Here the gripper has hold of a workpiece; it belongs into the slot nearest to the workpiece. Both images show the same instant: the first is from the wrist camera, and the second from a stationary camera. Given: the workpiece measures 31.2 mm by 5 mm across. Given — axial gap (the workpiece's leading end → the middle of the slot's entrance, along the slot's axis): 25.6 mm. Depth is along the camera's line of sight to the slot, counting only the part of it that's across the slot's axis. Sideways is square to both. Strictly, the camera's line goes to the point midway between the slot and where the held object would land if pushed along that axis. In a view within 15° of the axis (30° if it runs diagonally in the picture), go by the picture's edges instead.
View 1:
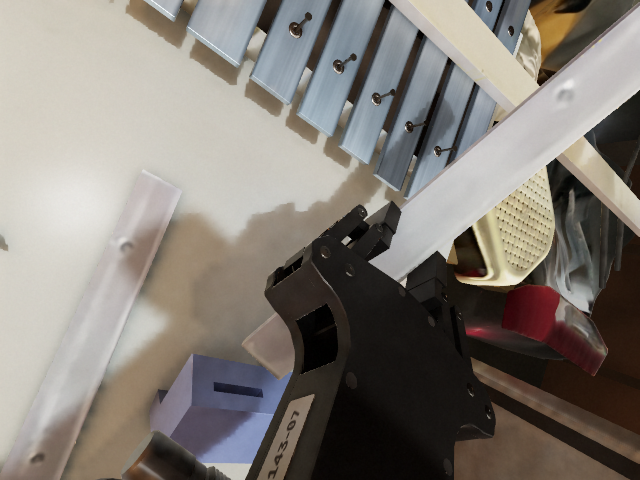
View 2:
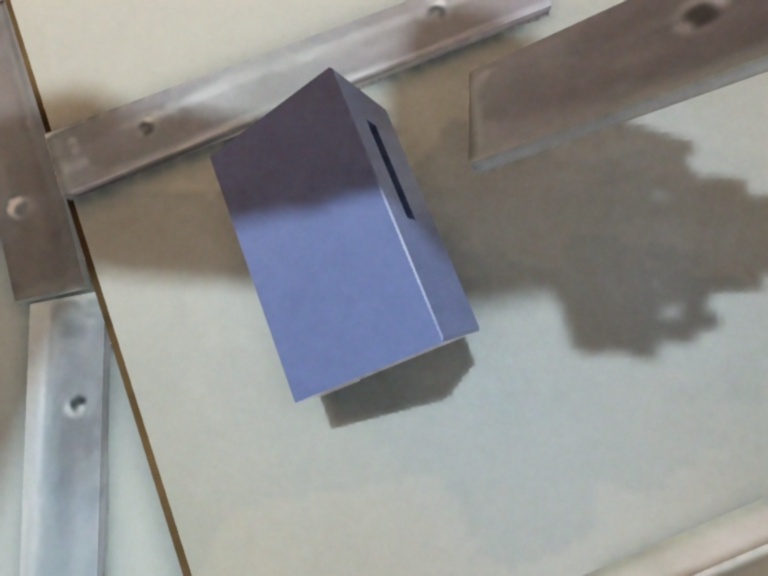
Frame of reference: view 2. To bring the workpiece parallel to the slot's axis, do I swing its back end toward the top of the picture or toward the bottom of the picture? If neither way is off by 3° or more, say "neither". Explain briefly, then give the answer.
Leading end at (469,123)
50 mm back along its center line: (682,37)
If it were straight, that would be at (664,6)
The difference has a component of 35.7 px toward the bottom of the picture
At about 4.58 px/mm, that's 35.7 / 4.58 = 7.8 mm
Its back end leans asin(7.8 / 50) = 9° that way, so its leading end points toward the top of the picture
So: Up
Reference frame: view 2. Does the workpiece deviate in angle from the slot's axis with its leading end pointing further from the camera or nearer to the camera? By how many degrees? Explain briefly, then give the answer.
If it were straight, the workpiece would be seen about 84° from end-on
It's seen about 74° from end-on
Its back end leans 84 - 74 = 10° nearer to the camera, so its leading end points further from the camera
So: Further, 10°
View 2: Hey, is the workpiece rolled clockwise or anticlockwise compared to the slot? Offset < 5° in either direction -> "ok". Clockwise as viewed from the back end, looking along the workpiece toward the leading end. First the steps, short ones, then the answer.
Across its leading end, its midline runs from (467,81) to (472,169)
Matched to the slot, that would run from (458,69) to (481,178)
So it's rolled about 23° clockwise
So: Clockwise
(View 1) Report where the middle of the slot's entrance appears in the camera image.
(239,390)
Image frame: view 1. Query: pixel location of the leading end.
(260,361)
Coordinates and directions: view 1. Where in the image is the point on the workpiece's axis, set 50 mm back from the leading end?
(322,310)
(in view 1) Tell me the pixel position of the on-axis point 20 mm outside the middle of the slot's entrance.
(255,367)
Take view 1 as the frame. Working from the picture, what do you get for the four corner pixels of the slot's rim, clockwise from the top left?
(213,381), (262,389), (263,397), (213,391)
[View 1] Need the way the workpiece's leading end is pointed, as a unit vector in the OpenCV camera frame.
[-0.72, 0.65, 0.25]
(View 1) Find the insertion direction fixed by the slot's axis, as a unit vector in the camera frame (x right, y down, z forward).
[-0.54, 0.79, 0.28]
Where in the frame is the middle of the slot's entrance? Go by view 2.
(390,169)
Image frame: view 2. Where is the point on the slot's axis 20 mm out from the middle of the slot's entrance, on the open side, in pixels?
(451,133)
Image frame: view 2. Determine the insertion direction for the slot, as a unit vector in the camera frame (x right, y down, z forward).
[-0.82, 0.40, 0.39]
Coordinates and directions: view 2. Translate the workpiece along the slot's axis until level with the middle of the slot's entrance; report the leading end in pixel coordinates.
(390,170)
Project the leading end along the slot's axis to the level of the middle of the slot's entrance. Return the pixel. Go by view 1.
(239,390)
